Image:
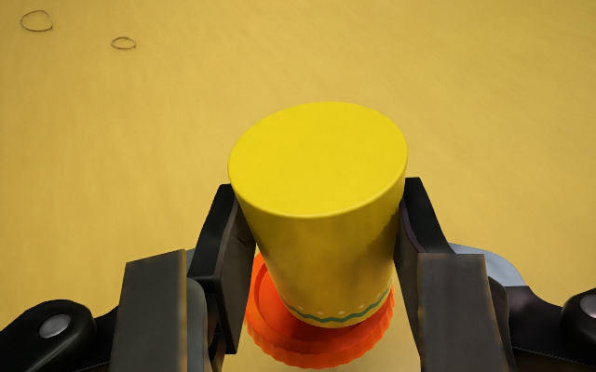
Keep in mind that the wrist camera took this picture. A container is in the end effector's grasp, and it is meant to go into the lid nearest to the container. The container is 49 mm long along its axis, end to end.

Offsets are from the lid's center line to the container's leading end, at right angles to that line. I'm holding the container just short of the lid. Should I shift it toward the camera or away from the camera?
I should shift it away from the camera.
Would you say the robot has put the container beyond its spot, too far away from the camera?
No
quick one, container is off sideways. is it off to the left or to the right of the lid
to the right
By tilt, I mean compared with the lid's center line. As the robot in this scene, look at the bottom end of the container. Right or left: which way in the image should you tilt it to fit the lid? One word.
left
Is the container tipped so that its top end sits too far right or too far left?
left
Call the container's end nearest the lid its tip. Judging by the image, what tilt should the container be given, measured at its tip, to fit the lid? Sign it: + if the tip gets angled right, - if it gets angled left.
-2°
